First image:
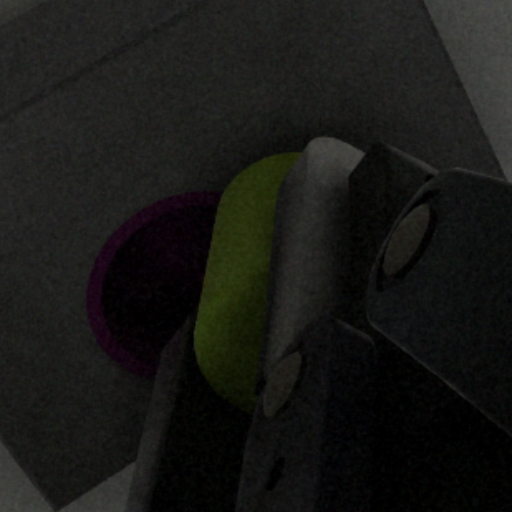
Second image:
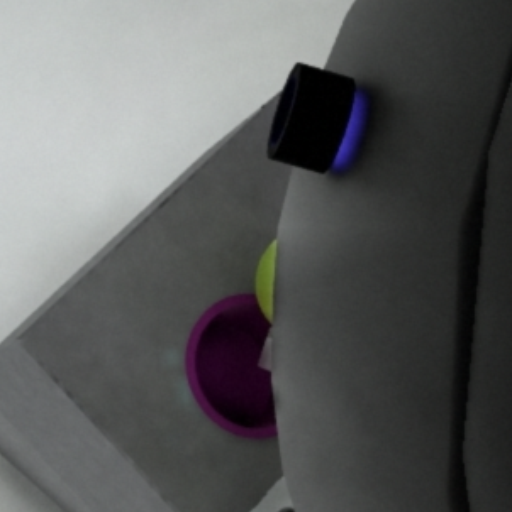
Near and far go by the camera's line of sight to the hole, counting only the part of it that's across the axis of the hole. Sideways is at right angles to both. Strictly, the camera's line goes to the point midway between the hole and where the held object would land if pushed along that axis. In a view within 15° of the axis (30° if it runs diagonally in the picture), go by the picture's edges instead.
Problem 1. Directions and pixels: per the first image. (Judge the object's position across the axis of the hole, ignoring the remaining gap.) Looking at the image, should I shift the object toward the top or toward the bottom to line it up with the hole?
Shift it toward the bottom of the image.
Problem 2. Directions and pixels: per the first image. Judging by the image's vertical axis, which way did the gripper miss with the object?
Up
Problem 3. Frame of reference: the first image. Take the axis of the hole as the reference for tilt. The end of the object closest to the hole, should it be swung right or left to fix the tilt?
It should be swung left.
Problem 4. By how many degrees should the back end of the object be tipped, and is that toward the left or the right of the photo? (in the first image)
21°, toward the right.
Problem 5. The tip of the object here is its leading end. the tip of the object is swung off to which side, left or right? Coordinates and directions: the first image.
right
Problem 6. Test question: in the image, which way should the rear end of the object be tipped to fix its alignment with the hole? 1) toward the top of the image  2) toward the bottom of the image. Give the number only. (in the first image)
1
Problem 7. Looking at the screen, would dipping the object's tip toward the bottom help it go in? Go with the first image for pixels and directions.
Yes
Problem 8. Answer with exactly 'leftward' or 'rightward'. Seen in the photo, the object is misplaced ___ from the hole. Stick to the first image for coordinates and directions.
rightward
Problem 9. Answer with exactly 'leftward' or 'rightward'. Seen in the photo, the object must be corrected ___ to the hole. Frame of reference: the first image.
leftward
